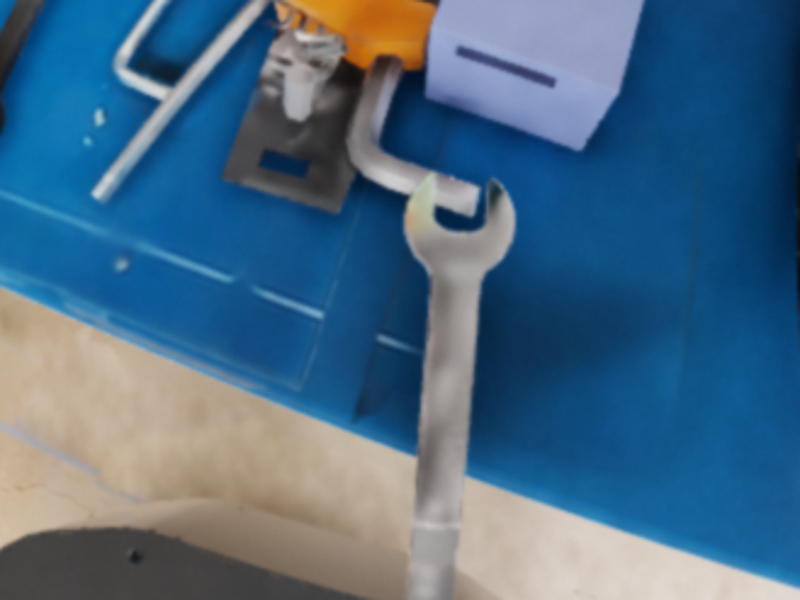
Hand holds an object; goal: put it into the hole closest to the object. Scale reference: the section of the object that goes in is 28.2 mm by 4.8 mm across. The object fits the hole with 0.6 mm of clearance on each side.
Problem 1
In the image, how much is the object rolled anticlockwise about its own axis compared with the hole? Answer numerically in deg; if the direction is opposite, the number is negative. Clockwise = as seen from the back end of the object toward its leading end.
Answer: -2

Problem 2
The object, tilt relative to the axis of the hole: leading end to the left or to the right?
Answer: Left

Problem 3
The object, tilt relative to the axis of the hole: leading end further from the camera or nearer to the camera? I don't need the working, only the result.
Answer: Nearer

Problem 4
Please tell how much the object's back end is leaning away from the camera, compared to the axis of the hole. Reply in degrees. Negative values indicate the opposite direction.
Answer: +3

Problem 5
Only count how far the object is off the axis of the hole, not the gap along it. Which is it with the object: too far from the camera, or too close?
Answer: Too close to the camera, 2.3 mm.

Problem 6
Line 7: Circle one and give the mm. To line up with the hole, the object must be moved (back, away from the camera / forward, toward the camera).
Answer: Back, away from the camera, 2.3 mm
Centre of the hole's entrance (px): [505, 66]
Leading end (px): [462, 176]
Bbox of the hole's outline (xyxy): [453, 44, 557, 88]
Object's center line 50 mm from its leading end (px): [448, 371]
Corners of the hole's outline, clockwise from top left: [455, 44], [557, 79], [553, 88], [453, 54]
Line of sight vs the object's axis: 73°
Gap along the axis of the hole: 36.4 mm
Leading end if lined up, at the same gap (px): [464, 180]
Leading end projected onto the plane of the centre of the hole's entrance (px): [504, 61]
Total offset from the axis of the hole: 2.4 mm
